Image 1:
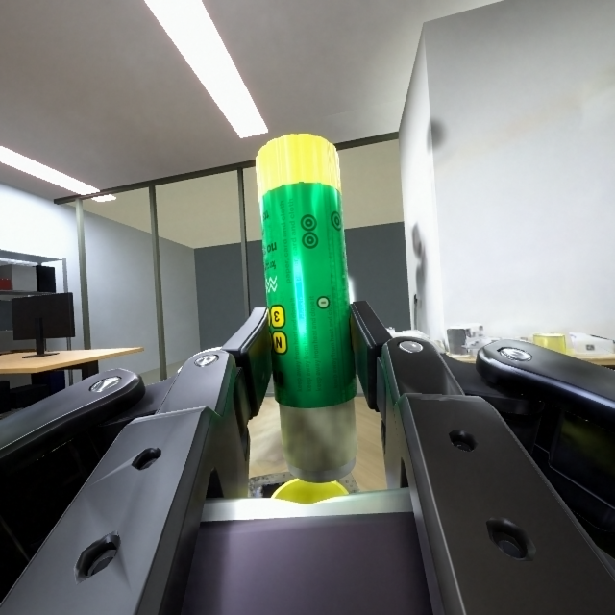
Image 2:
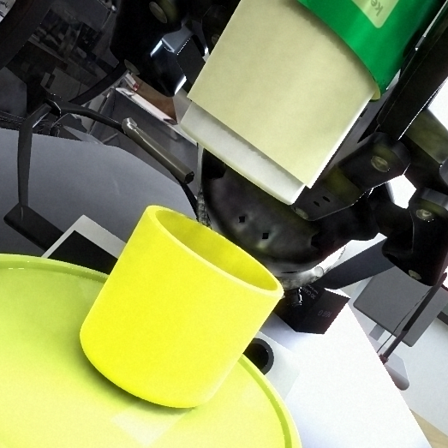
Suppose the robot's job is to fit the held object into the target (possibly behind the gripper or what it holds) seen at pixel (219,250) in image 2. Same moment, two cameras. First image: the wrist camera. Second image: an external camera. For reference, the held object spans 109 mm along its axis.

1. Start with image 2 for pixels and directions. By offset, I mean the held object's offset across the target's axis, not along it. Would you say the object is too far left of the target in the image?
Yes
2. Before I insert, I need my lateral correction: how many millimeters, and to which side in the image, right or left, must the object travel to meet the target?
5.2 mm, right
